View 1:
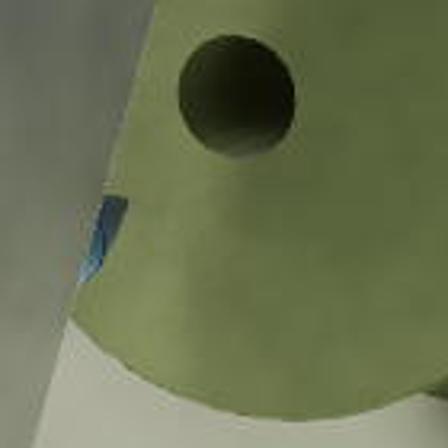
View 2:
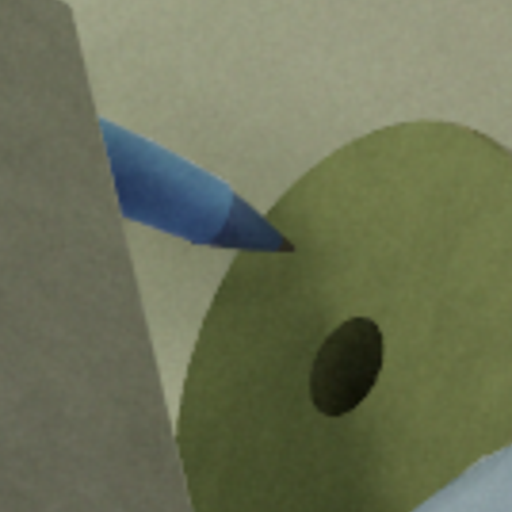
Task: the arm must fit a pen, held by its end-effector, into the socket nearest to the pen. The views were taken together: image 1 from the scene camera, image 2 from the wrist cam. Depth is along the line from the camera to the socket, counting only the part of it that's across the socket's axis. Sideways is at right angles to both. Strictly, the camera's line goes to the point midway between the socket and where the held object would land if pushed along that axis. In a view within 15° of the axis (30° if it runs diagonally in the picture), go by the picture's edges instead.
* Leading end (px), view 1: (126, 200)
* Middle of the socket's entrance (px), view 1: (235, 96)
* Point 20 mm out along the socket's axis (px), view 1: (98, 131)
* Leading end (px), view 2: (294, 249)
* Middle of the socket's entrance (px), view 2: (346, 366)
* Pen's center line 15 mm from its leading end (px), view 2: (151, 187)
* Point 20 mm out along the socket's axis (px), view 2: (168, 287)
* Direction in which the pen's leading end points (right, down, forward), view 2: [0.79, 0.32, 0.53]
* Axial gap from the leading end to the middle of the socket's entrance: 6.8 mm
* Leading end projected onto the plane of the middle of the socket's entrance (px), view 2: (351, 277)
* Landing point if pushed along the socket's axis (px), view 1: (169, 184)
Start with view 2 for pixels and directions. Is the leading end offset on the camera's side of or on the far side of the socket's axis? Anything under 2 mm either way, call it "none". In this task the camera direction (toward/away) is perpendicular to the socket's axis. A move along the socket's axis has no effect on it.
Far side
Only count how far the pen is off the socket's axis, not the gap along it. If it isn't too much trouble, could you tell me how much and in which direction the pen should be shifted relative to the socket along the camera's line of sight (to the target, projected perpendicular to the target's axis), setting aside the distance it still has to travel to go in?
4.6 mm toward the camera
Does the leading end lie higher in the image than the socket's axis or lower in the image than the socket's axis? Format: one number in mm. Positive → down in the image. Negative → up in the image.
-7.2
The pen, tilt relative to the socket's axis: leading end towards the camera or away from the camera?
Towards
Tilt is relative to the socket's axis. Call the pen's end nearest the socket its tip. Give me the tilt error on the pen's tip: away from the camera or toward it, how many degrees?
Toward the camera, 5°
